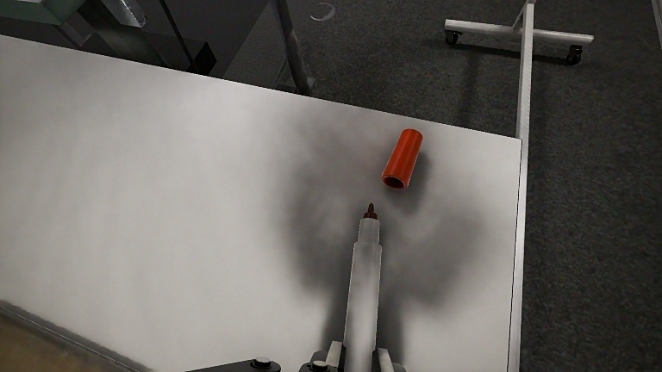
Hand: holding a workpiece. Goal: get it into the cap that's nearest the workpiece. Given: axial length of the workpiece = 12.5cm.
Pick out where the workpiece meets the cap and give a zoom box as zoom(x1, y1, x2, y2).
zoom(330, 160, 440, 270)
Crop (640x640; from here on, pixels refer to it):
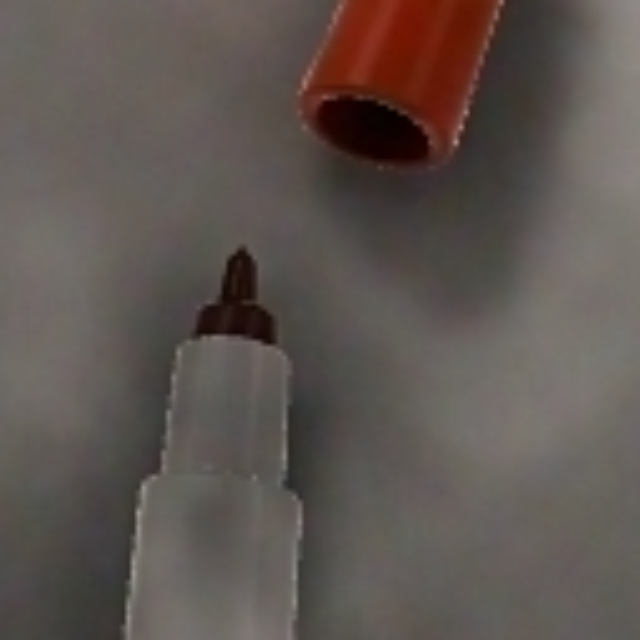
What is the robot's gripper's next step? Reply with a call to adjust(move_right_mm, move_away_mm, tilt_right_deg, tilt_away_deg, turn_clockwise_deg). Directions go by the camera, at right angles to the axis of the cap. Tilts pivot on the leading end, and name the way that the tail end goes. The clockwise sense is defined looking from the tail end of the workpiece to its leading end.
adjust(7.7, -3.5, -16, 4, 0)
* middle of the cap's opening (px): [372, 131]
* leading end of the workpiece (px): [242, 244]
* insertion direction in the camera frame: [0.41, -0.84, 0.35]
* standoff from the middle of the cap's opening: 15 mm
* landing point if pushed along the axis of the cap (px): [295, 118]
